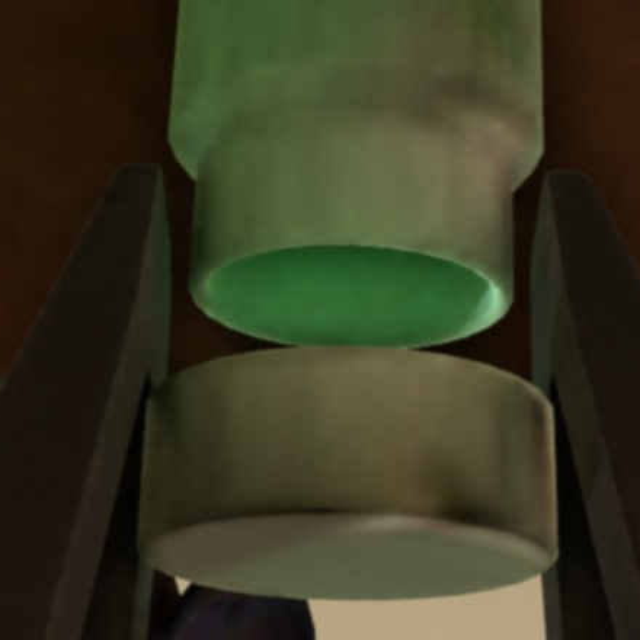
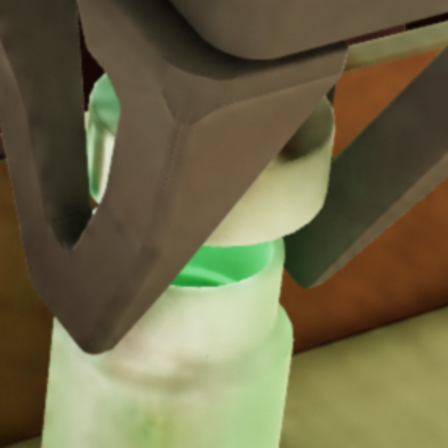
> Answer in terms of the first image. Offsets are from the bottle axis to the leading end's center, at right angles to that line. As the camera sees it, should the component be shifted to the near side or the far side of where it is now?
the far side
